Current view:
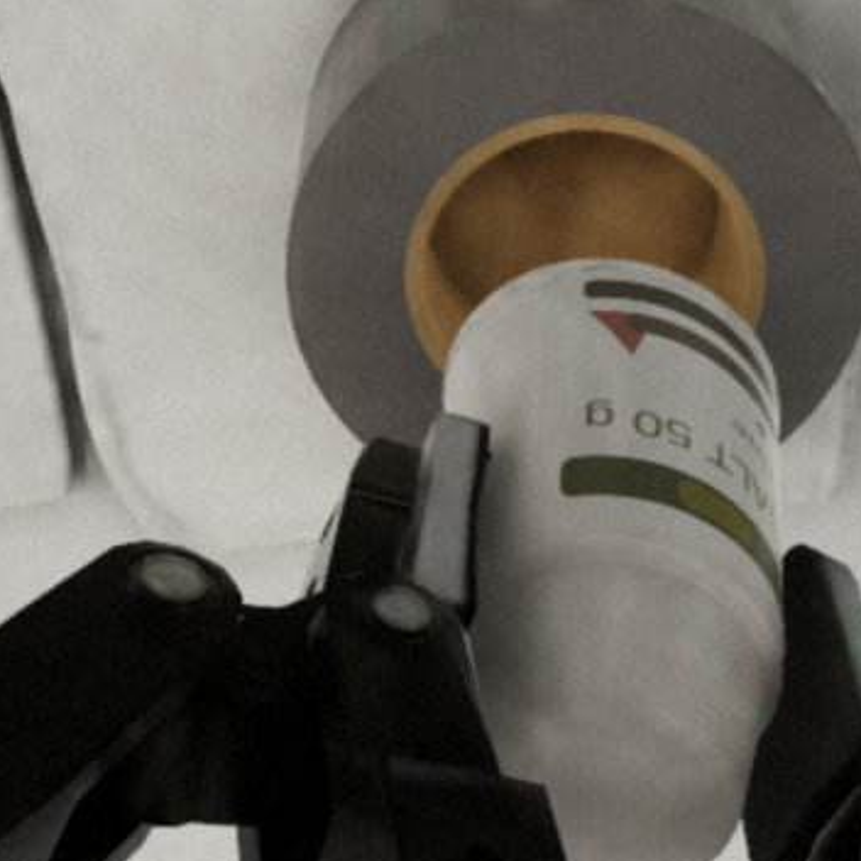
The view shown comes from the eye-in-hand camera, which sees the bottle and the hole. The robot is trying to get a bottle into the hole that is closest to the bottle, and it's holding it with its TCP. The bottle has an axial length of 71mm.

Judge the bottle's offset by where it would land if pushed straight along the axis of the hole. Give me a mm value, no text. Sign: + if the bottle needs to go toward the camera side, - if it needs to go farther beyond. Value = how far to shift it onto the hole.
1.0
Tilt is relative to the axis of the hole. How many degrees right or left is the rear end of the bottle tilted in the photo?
8° left.
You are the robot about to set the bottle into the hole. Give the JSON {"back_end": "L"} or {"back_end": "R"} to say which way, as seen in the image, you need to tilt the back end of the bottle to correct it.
{"back_end": "R"}
